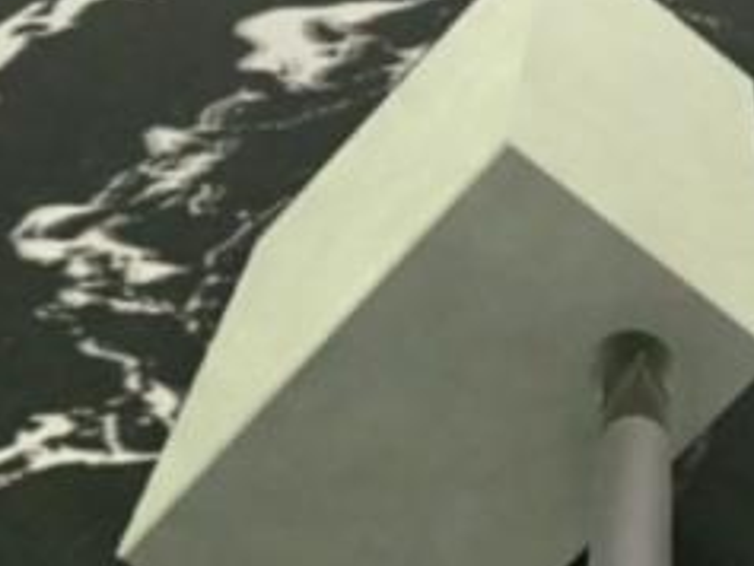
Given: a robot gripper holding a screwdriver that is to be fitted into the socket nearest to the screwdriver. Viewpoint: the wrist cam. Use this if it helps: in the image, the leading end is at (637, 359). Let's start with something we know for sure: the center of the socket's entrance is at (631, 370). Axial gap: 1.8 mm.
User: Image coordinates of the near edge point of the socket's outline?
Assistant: (632, 329)
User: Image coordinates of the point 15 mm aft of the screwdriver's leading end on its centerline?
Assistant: (634, 444)
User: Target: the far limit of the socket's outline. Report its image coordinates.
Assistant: (629, 411)
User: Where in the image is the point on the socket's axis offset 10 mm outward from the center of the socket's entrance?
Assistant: (628, 437)
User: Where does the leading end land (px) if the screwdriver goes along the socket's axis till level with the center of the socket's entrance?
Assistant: (637, 348)
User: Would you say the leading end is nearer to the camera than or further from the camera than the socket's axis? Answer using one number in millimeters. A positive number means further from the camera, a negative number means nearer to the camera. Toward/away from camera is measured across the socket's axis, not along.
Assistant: -2.3
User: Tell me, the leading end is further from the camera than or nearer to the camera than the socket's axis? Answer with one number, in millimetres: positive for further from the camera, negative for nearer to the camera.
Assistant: -2.3
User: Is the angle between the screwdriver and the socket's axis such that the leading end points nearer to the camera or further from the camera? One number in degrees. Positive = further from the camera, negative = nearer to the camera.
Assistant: 7
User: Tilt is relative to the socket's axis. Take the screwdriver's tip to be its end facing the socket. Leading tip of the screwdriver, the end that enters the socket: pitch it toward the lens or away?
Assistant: Toward the lens
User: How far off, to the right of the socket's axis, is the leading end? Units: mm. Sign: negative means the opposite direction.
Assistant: 0.5
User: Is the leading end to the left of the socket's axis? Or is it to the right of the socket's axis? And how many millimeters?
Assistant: 0.5 mm right
